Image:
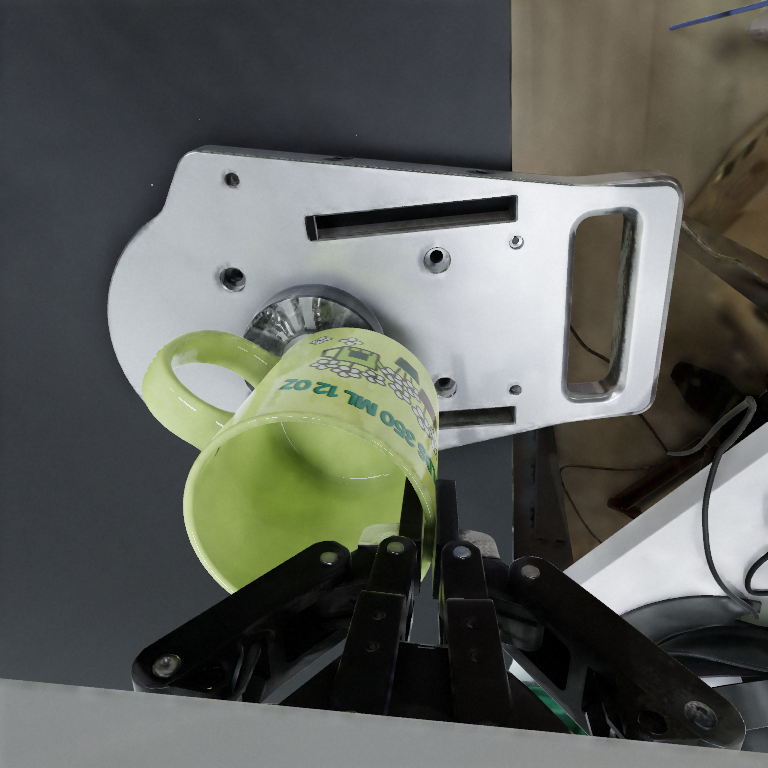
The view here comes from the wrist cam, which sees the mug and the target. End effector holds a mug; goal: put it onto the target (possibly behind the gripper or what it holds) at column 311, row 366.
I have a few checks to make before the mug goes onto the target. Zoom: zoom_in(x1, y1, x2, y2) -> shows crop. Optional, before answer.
zoom_in(100, 210, 530, 640)
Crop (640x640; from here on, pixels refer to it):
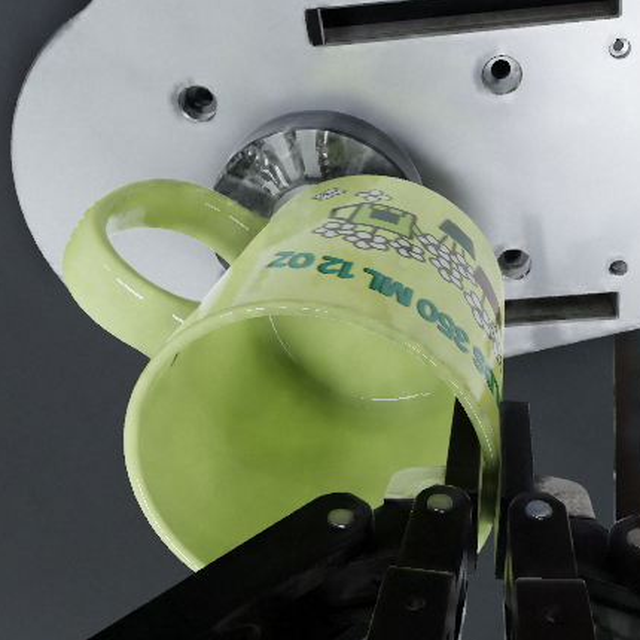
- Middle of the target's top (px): x=314, y=233
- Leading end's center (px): x=375, y=296
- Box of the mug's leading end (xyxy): [251, 173, 503, 405]
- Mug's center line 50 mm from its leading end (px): x=346, y=373
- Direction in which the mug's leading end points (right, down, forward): [0.11, -0.38, 0.92]
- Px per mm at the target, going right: 3.1
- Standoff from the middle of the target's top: 10.5 mm
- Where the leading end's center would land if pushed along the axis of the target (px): x=378, y=279
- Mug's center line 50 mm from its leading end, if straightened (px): x=360, y=392

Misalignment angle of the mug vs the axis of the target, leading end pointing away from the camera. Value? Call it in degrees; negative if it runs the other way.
5.8

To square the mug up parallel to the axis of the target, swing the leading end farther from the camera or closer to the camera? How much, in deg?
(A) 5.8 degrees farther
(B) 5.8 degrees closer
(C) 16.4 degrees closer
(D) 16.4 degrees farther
B

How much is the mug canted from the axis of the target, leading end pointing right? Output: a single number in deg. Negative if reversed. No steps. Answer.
5.9

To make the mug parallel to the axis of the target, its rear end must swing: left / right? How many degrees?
Right, 5.9 degrees

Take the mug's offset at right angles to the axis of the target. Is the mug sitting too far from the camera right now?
Yes

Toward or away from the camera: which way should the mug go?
Toward the camera
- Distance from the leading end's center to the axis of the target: 26.8 mm
